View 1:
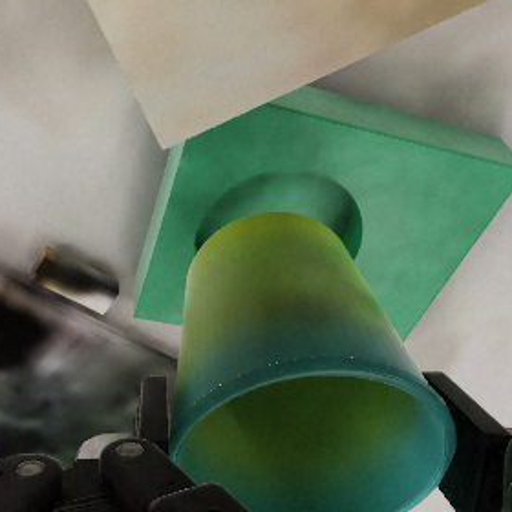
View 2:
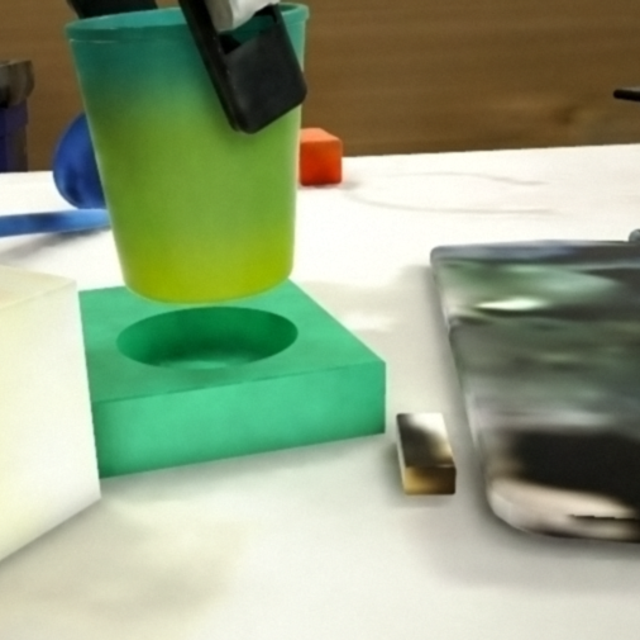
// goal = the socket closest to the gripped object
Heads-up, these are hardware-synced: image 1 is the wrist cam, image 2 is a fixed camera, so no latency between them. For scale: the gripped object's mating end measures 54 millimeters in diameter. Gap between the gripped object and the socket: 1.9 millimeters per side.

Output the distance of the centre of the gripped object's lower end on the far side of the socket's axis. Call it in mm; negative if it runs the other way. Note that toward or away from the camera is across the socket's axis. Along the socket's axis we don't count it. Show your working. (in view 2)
View 2: leading end at [208, 277], socket at [206, 335]
View 1: leading end at [266, 280], socket at [277, 246]
Let g be the gap along the axis, d the offset away from view 2's camera, and s the offset to the right in view 2
s ≈ 1.6 mm
In view 2 it looks 17.3 mm out along the axis: 0.94 g + 0.33 d = 17.3
In view 1 it looks -6.0 mm across the axis (right is positive): 0.69 d - 0.72 s = -6.0
Solving: g = 20.9 mm, d = -7.0 mm
=> -7.0

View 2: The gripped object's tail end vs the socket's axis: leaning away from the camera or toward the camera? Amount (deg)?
2° toward

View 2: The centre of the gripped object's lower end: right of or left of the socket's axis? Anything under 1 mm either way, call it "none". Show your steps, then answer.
Leading end at [208, 277], socket at [206, 335]
Gap along the axis ≈ 20.9 mm
Pushed straight in, it lands at [212, 342]
Its miss has a component of 5.2 px right
Scale that way ≈ 3.19 px/mm
Offset = 5.2 / 3.19 = 1.6 mm
=> Right

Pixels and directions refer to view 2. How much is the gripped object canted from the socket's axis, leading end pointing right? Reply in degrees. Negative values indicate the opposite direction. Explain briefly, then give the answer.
Leading end at [208, 277]
50 mm back along its center line: [194, 108]
If it were straight, that would be at [198, 107]
The difference has a component of 4.3 px left
At about 3.54 px/mm, that's 4.3 / 3.54 = 1.2 mm
Its tail end leans asin(1.2 / 50) = 1° that way, so its leading end points right
=> 1
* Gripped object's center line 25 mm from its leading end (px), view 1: [277, 330]
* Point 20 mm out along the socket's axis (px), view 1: [287, 282]
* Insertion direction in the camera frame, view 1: [-0.03, -0.71, 0.70]
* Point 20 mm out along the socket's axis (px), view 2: [203, 274]
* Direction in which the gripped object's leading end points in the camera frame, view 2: [0.07, 0.91, 0.40]
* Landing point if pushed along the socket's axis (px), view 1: [257, 242]
